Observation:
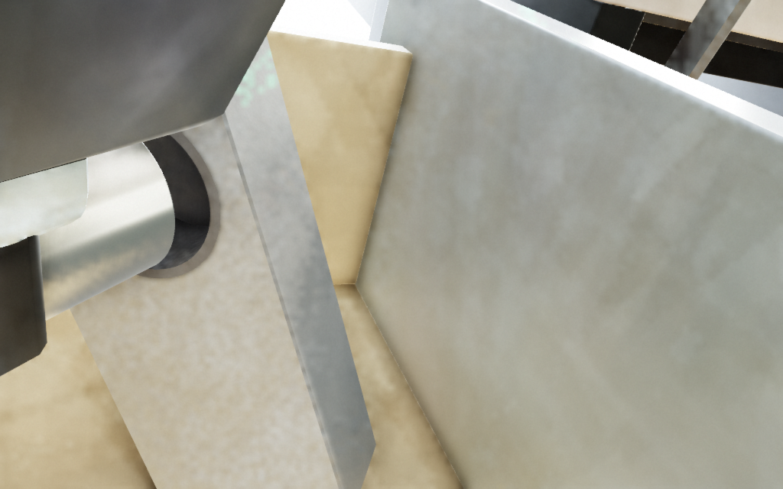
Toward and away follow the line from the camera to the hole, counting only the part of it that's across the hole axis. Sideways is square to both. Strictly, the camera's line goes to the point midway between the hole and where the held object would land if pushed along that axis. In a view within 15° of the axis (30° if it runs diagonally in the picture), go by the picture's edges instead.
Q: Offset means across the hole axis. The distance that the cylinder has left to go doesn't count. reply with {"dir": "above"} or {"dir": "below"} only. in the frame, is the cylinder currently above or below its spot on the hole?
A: {"dir": "above"}
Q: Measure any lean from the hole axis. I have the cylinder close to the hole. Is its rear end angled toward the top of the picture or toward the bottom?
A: Top
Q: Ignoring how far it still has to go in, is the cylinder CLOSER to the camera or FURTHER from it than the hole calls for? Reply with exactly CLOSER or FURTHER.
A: CLOSER
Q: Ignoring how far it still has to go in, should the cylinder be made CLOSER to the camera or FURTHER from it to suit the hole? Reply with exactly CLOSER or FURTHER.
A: FURTHER
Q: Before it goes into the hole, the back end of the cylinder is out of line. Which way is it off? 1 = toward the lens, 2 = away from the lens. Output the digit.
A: 2
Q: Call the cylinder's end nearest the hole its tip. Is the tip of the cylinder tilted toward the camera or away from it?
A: toward
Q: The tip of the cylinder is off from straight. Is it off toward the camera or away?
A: toward
